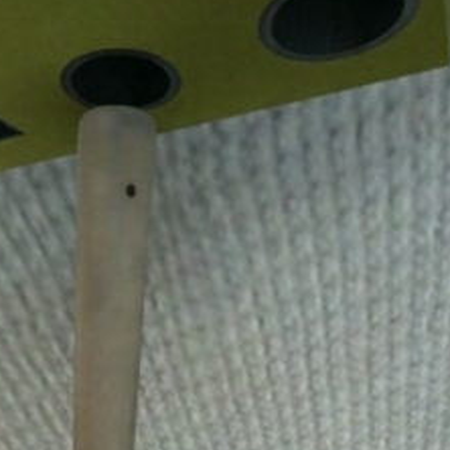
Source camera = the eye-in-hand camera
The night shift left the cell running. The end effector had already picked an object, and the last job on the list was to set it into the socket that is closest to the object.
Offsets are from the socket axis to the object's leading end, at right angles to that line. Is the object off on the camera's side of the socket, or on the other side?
the other side
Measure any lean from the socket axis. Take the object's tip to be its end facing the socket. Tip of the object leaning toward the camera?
Yes
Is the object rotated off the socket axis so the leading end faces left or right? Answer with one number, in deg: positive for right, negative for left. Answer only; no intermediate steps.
0.5
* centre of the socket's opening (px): (120, 83)
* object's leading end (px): (118, 114)
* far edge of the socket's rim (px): (119, 108)
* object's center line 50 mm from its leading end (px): (106, 388)
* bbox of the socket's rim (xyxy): [70, 55, 170, 108]
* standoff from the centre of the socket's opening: 0.3 cm
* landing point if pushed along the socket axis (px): (118, 95)
